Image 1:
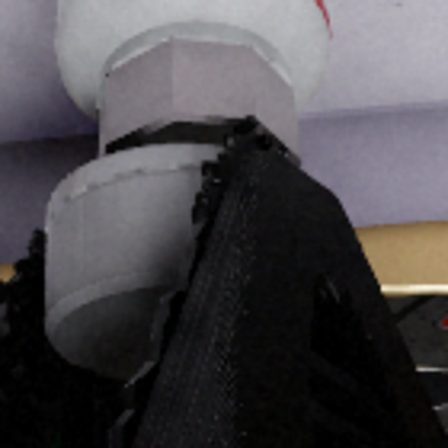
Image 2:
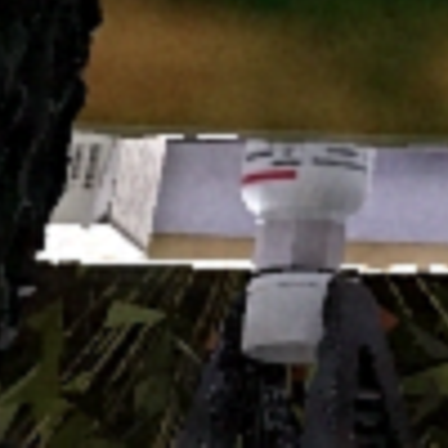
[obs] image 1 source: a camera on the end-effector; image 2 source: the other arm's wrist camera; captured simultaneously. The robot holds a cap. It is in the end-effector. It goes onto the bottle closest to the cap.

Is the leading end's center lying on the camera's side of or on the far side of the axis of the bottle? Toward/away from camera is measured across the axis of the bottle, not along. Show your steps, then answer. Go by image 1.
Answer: Image 1: leading end at (176, 209), bottle at (198, 177)
Image 2: leading end at (305, 285), bottle at (296, 272)
Let g be the gap along the axis, d the offset away from image 1's camera, and s the offset to the right in image 1
s ≈ -2.6 mm
In image 1 it looks 3.6 mm out along the axis: 0.81 g + 0.59 d + 0.01 s = 3.6
In image 2 it looks 3.0 mm out along the axis: 0.99 g - 0.11 d - 0.01 s = 3.0
Solving: g = 3.2 mm, d = 1.8 mm
Final answer: Far side
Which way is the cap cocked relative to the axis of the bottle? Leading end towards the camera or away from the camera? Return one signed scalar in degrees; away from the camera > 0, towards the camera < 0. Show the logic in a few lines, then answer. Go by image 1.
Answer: If it were straight, the cap would be seen about 56° from end-on
It's seen about 62° from end-on
Its tail end leans 62 - 56 = 6° away from the camera, so its leading end points towards the camera
Final answer: -6
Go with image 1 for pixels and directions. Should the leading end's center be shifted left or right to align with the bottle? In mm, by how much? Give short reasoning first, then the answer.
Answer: Leading end at (176, 209), bottle at (198, 177)
Gap along the axis ≈ 3.2 mm
Pushed straight on, it lands at (176, 186)
Its miss has a component of 22.4 px left
Scale that way ≈ 8.51 px/mm
Offset = 22.4 / 8.51 = 2.6 mm
Final answer: Right, 2.6 mm
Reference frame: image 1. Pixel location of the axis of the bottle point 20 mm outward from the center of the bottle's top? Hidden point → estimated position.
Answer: (204, 336)
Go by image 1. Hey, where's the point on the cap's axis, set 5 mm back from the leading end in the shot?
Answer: (178, 249)
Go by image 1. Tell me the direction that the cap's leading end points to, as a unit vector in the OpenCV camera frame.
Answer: [-0.02, -0.77, 0.64]
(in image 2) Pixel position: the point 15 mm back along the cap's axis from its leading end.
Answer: (297, 352)
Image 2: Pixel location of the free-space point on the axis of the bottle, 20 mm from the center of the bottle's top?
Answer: (286, 361)
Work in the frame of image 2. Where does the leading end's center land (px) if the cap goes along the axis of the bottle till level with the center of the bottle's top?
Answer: (306, 271)
